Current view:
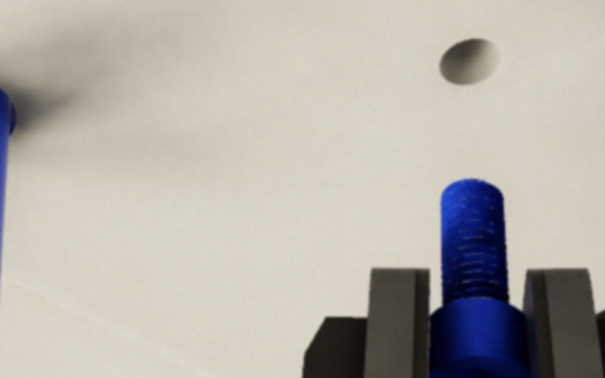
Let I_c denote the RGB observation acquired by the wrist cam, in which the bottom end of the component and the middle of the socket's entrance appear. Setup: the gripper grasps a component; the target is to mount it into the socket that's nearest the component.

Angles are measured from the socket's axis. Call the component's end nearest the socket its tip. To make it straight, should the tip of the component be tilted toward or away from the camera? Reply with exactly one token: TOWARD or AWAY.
TOWARD
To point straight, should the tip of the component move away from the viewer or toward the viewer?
toward
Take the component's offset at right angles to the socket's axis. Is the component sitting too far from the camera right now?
No
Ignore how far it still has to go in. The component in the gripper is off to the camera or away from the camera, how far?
To the camera, 3.5 mm.
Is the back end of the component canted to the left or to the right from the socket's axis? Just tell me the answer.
left
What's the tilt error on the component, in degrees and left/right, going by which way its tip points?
9° right
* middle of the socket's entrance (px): (470, 63)
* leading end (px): (471, 197)
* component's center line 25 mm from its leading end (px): (477, 361)
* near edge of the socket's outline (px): (465, 41)
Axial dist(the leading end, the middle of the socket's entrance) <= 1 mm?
no
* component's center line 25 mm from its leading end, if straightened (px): (514, 361)
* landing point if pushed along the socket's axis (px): (434, 55)
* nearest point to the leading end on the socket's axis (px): (511, 204)
